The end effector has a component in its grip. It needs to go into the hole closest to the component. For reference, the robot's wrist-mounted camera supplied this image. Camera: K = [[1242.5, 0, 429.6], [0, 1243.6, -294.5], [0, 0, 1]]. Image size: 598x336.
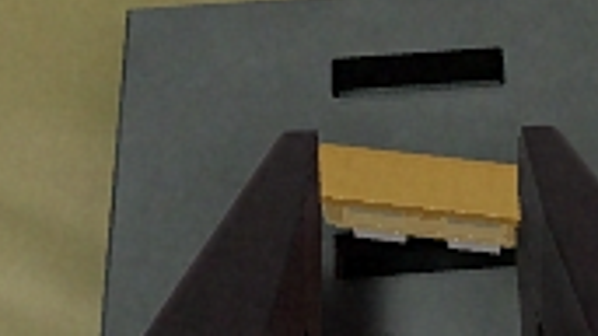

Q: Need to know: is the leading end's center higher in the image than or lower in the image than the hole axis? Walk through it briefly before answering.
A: Leading end at (427, 242), hole at (427, 249)
Gap along the axis ≈ 6.6 mm
Pushed straight in, it lands at (429, 257)
Its miss has a component of 7.7 px toward the bottom of the picture
Scale that way ≈ 10.64 px/mm
Offset = 7.7 / 10.64 = 0.7 mm
So: lower
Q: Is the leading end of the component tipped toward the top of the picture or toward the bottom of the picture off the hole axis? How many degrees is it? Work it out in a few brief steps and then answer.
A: Leading end at (427, 242)
10 mm back along its center line: (424, 209)
If it were straight, that would be at (424, 216)
The difference has a component of 6.7 px toward the top of the picture
At about 11.73 px/mm, that's 6.7 / 11.73 = 0.6 mm
Its top leans asin(0.6 / 10) = 3° that way, so its leading end points toward the bottom of the picture
So: 3 deg down
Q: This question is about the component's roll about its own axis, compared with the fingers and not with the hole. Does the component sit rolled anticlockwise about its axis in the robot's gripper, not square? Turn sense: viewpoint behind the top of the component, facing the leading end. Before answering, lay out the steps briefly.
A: Across its leading end, its midline runs from (356, 233) to (499, 250)
Square in the fingers, that would run from (355, 244) to (499, 239)
So it's rolled about 8° clockwise
So: no
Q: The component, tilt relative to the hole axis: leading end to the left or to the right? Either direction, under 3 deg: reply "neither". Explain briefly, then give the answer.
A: Leading end at (427, 242)
10 mm back along its center line: (424, 209)
If it were straight, that would be at (424, 216)
The difference has a component of 0.3 px to the left
At about 11.14 px/mm, that's 0.3 / 11.14 = 0.0 mm
Its top leans asin(0.0 / 10) = 0° that way
So: neither
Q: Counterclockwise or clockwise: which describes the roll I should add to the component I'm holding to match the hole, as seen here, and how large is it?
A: Counterclockwise, 10°.
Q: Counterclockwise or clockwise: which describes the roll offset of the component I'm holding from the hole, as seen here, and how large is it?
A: Clockwise, 10°.
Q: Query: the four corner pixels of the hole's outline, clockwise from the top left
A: (333, 233), (519, 219), (523, 265), (333, 279)
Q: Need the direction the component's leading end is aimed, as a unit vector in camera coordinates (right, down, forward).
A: [0.03, 0.63, 0.78]
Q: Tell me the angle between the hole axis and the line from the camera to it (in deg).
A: 12
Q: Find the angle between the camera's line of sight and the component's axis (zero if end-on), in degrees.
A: 15
